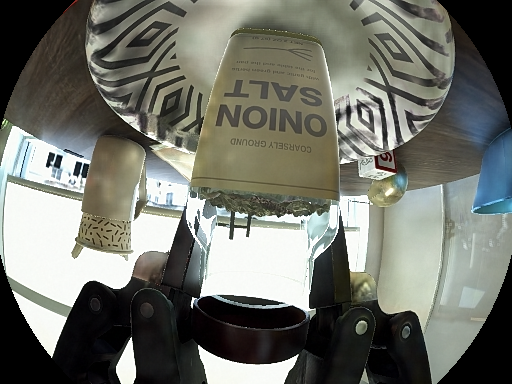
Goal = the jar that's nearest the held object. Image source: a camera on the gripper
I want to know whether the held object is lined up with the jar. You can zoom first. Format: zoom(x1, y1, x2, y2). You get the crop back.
zoom(160, 194, 350, 384)
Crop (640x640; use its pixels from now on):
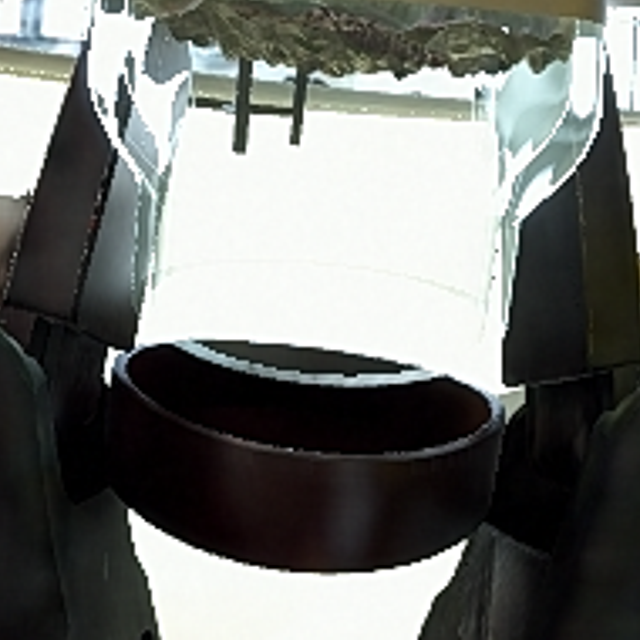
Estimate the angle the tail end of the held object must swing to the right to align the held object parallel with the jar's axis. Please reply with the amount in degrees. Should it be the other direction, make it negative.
+2
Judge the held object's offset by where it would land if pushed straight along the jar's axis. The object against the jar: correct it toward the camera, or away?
toward the camera
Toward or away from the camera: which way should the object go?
Toward the camera
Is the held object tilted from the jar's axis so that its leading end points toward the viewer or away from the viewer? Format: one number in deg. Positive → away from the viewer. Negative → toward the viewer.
+10
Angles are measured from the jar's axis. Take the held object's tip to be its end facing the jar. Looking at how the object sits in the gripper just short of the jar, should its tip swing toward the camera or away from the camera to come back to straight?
Its tip should swing 10° toward the camera.
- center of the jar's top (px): (319, 306)
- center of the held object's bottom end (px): (309, 385)
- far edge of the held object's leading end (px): (313, 345)
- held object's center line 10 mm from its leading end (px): (298, 461)
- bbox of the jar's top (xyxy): [130, 258, 505, 383]
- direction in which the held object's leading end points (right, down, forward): [0.13, -0.93, 0.34]
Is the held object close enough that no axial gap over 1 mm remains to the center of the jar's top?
no
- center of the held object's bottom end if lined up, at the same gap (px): (309, 397)
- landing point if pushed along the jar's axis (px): (319, 297)
